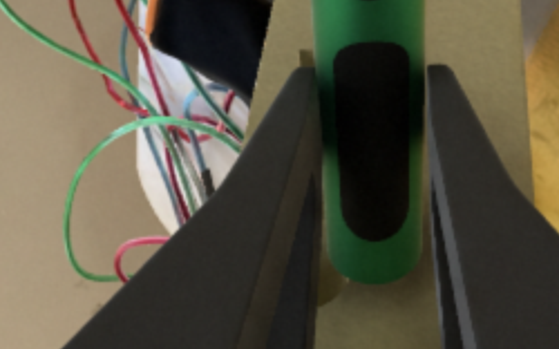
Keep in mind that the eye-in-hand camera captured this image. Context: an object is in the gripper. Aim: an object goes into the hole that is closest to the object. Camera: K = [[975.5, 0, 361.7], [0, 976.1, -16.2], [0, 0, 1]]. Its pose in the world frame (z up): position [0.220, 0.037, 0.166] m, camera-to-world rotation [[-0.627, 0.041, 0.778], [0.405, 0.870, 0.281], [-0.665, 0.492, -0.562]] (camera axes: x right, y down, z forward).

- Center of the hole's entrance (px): (298, 262)
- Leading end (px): (374, 248)
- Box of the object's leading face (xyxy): [327, 212, 422, 287]
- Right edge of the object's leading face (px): (422, 244)
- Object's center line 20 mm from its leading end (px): (372, 163)
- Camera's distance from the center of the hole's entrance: 17.3 cm
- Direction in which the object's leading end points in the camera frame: [0.02, 0.82, 0.57]
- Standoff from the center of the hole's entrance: 3 mm
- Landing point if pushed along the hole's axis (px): (375, 259)
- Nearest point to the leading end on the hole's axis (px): (297, 251)
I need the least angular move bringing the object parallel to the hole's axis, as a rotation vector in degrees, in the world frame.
[-3, 2, -4]
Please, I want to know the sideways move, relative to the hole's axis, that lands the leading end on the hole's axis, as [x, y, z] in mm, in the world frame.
[8.1, -4.9, 8.9]
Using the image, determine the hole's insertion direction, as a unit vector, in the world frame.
[0.52, 0.86, 0.00]
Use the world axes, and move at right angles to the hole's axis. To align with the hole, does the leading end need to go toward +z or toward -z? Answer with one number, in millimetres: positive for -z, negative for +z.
-9
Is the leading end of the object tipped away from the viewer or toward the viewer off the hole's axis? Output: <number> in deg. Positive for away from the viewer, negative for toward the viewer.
-5
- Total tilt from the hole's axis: 5°
